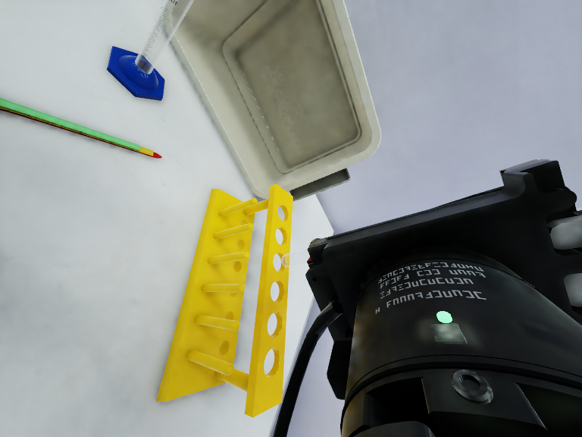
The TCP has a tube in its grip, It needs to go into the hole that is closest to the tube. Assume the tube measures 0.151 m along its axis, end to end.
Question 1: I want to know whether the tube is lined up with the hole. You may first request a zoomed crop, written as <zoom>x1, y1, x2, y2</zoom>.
<zoom>250, 230, 350, 330</zoom>
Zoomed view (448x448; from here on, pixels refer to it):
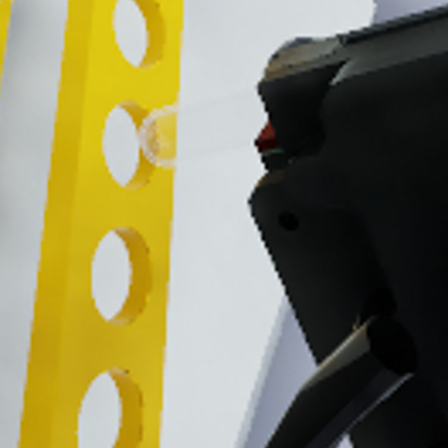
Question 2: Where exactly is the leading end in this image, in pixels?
x=144, y=142
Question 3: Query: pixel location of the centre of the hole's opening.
x=133, y=144
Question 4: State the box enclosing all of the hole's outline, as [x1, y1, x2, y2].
[104, 101, 159, 188]
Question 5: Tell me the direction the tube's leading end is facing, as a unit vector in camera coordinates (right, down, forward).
[-0.83, 0.31, 0.47]
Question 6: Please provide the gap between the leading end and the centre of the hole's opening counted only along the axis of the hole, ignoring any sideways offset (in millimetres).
3.8
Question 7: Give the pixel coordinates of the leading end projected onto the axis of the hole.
x=144, y=142
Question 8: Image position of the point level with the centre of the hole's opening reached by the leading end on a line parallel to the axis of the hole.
x=133, y=143
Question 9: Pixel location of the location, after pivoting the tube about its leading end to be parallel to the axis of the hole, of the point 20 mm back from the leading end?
x=207, y=136
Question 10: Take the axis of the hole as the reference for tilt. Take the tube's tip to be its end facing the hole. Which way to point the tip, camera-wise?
Away from the camera.
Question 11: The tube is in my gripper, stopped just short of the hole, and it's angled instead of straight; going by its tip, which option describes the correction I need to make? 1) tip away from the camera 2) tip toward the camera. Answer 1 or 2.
1
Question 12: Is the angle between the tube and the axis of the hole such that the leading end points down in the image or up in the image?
down
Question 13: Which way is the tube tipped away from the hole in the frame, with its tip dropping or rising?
dropping
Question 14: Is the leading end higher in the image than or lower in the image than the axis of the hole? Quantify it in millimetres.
0.0 mm
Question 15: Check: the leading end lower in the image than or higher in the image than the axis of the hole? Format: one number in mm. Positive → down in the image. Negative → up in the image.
0.0
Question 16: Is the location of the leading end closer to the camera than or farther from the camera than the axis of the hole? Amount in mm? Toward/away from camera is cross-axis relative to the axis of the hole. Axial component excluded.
0.2 mm farther
